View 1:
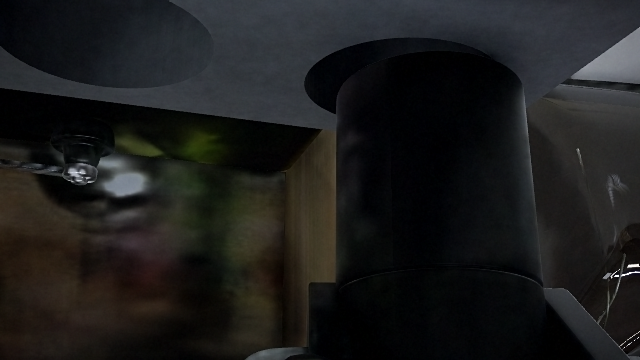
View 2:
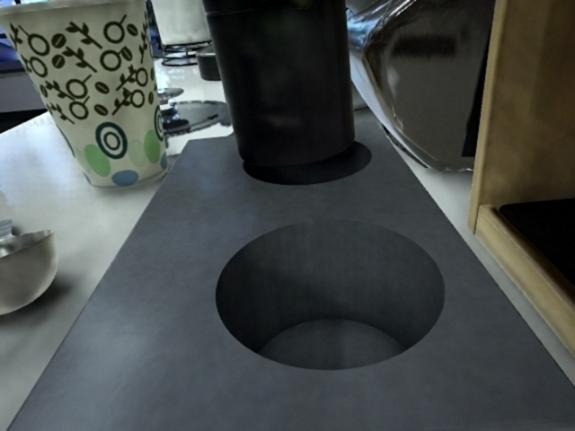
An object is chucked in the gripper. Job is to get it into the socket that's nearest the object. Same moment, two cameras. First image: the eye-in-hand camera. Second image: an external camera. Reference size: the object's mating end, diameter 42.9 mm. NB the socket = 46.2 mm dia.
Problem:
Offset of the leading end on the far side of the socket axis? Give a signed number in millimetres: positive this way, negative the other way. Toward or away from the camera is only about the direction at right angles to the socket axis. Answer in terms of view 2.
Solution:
+5
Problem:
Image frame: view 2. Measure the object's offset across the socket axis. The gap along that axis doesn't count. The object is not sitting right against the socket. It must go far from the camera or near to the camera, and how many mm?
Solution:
Near to the camera, by 5 mm.
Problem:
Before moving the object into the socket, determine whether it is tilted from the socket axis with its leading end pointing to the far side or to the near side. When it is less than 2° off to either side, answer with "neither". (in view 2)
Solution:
neither
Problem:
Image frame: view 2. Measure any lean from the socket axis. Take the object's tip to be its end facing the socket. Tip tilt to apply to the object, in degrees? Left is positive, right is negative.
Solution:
+4°
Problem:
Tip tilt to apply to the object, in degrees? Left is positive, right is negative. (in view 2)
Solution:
+4°
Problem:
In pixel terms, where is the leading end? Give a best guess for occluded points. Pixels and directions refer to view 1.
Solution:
[428, 98]
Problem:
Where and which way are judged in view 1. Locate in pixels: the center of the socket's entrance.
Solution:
[402, 85]
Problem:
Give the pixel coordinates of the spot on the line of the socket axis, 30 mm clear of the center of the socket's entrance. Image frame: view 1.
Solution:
[405, 207]
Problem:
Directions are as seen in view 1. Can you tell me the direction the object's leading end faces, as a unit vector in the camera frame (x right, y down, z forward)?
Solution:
[0.01, -0.92, 0.38]
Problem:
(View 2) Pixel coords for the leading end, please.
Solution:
[296, 142]
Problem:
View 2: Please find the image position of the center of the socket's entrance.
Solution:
[306, 157]
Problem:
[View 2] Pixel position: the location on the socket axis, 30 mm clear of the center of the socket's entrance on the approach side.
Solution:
[299, 70]
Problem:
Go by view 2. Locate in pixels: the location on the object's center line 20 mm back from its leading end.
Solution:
[287, 87]
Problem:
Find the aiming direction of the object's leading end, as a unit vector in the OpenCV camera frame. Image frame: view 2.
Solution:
[0.16, 0.85, 0.51]
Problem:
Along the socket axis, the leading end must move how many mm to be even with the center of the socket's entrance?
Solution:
4 mm
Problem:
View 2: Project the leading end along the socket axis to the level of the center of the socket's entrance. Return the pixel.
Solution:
[297, 152]
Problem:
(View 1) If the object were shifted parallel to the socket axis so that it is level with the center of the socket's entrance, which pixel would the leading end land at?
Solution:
[428, 83]
